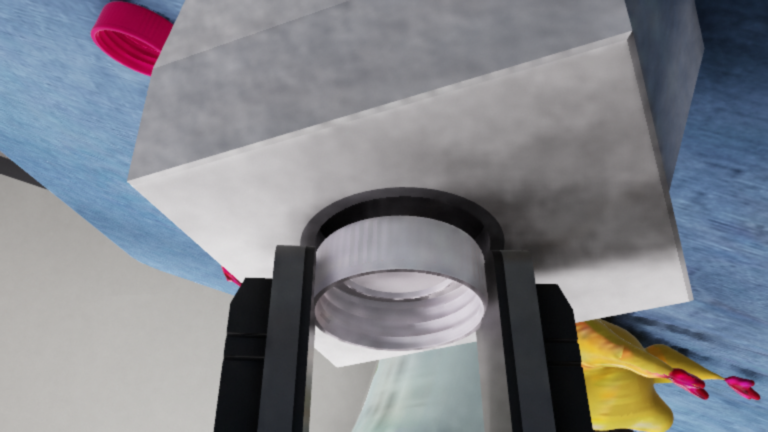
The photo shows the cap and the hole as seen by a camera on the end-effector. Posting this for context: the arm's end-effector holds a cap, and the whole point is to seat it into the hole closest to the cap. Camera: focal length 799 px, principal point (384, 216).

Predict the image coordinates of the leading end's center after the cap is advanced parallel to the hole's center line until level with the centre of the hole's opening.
(398, 252)
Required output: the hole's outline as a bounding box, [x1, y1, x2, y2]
[314, 196, 490, 292]
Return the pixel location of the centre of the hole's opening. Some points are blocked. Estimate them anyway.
(402, 248)
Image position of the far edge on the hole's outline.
(402, 292)
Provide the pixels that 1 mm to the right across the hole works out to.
5.3
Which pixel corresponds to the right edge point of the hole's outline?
(490, 247)
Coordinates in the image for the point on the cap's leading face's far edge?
(399, 299)
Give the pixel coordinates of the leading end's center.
(398, 259)
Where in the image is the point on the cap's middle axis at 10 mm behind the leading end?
(399, 307)
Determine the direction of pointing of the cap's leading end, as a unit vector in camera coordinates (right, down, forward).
[0.00, -0.83, 0.56]
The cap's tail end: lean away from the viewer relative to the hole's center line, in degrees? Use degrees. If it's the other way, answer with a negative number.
+1
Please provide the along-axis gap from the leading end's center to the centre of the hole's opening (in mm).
2 mm
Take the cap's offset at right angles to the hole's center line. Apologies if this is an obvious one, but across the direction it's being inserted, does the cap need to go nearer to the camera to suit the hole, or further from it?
nearer
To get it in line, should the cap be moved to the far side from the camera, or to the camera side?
To the camera side, 1 mm.
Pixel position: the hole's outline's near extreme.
(401, 196)
